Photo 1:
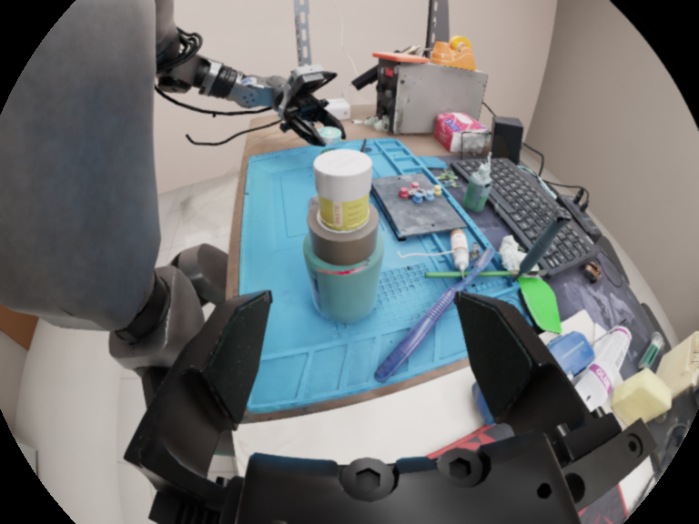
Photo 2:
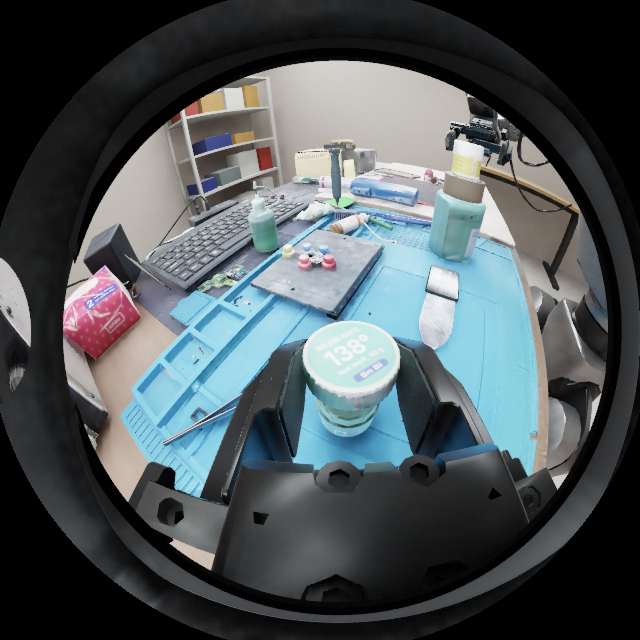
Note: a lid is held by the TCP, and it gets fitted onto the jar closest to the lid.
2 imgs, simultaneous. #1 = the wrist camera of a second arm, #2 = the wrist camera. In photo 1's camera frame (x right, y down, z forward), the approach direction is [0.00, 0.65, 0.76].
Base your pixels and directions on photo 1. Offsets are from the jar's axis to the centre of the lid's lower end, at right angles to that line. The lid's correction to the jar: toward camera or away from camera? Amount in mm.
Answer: Toward camera, 2.0 mm.
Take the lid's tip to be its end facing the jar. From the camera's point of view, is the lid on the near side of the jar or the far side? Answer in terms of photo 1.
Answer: The far side.
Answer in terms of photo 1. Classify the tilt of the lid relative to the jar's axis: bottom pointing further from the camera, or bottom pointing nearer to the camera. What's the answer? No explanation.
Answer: Further
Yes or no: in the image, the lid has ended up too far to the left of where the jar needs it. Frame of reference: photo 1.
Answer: Yes
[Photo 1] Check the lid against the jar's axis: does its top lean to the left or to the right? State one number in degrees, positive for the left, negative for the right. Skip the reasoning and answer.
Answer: -4.8
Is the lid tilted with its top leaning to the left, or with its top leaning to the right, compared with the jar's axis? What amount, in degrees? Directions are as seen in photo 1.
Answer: Right, 4.8 degrees
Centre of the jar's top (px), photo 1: (330, 152)
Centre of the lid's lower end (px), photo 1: (328, 138)
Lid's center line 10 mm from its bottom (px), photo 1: (329, 133)
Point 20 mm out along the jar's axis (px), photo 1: (329, 141)
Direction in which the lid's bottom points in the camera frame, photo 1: [-0.09, 0.56, 0.82]
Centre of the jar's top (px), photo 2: (348, 390)
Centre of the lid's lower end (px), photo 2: (350, 371)
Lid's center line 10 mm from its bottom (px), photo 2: (351, 355)
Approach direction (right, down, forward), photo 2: [0.07, 0.69, 0.72]
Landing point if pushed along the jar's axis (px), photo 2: (348, 395)
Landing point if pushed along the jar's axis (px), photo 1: (329, 152)
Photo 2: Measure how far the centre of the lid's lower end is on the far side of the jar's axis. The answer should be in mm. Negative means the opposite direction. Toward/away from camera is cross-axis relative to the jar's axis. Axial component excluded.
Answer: -2.5
